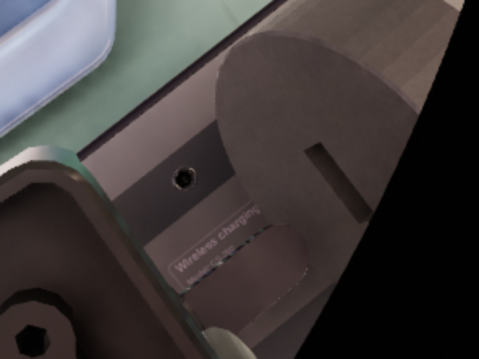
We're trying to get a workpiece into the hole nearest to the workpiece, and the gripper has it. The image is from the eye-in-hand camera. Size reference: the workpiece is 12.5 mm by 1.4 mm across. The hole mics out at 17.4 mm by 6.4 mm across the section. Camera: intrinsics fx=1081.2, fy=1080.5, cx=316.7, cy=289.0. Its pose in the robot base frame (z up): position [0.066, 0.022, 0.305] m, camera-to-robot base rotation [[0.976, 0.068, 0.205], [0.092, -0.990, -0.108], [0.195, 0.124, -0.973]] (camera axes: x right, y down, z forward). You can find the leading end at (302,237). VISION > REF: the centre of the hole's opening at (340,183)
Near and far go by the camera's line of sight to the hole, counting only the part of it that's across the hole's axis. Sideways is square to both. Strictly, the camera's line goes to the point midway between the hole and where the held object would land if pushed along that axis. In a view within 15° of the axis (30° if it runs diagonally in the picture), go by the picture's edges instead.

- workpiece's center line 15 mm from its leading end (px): (245,284)
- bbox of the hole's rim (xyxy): [303, 141, 377, 224]
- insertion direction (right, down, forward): [0.63, -0.63, 0.47]
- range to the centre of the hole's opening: 20.0 cm
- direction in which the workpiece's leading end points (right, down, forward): [0.70, -0.60, 0.39]
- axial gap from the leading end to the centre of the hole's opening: 7 mm
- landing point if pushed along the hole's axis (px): (325,215)
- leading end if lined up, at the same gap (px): (316,206)
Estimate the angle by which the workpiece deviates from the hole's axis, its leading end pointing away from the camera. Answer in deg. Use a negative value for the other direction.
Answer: -5
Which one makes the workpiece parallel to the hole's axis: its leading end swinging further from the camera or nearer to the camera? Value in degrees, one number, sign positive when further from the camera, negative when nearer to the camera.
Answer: 5
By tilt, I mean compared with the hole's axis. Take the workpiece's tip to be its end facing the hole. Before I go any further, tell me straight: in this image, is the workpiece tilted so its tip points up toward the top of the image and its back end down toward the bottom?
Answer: No
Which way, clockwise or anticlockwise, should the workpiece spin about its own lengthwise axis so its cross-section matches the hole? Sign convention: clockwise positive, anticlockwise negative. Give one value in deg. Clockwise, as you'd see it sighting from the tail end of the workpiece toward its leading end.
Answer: -8
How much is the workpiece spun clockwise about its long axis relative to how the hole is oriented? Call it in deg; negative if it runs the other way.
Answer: 8
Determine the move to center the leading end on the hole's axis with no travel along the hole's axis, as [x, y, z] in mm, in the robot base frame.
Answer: [0.1, 6.4, 9.8]
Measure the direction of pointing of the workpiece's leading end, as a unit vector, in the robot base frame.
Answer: [0.72, 0.62, -0.31]
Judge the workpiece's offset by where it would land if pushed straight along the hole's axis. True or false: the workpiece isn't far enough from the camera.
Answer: False
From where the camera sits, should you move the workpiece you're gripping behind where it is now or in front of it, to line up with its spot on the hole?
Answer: In front
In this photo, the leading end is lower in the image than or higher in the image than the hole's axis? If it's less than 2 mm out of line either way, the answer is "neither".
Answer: lower
